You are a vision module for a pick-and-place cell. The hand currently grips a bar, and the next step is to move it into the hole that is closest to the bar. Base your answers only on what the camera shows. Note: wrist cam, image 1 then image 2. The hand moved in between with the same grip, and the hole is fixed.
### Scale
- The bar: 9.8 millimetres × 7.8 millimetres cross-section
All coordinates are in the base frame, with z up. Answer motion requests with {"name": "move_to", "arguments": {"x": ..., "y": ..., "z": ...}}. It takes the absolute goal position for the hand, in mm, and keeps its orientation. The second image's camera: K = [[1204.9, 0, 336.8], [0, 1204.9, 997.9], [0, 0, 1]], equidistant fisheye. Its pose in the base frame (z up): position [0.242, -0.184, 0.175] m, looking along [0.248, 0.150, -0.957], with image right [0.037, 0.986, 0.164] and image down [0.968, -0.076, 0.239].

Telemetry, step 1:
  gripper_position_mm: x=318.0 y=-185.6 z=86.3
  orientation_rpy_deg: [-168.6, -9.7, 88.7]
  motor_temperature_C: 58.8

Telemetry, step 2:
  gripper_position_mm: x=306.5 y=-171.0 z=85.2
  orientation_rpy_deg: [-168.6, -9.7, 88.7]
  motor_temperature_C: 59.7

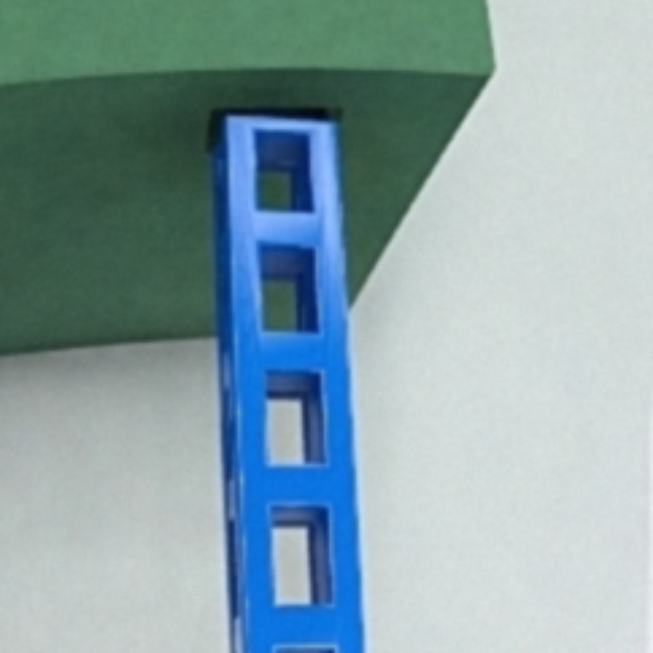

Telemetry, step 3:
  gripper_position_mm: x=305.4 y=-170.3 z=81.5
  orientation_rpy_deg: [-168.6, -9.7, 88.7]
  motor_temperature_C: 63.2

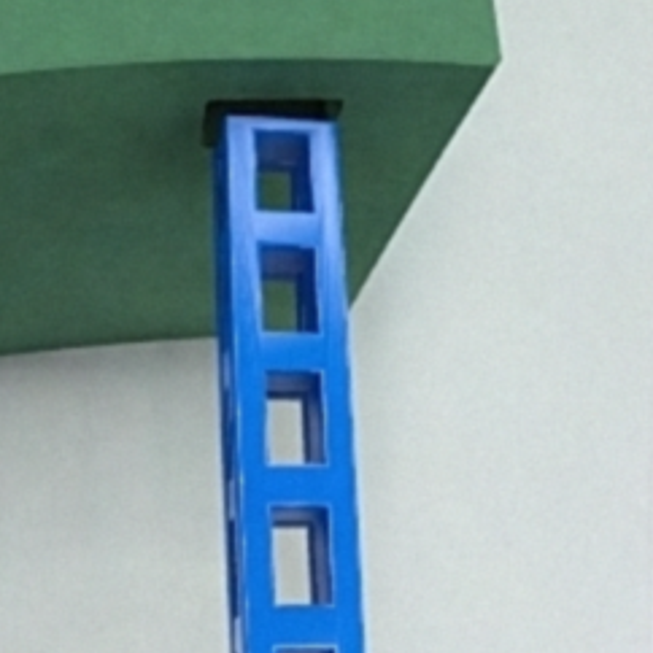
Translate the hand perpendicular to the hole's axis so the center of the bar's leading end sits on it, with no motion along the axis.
{"name": "move_to", "arguments": {"x": 305.4, "y": -170.1, "z": 79.1}}
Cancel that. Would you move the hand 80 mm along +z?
{"name": "move_to", "arguments": {"x": 305.4, "y": -170.3, "z": 161.5}}
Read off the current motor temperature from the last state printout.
63.2 C
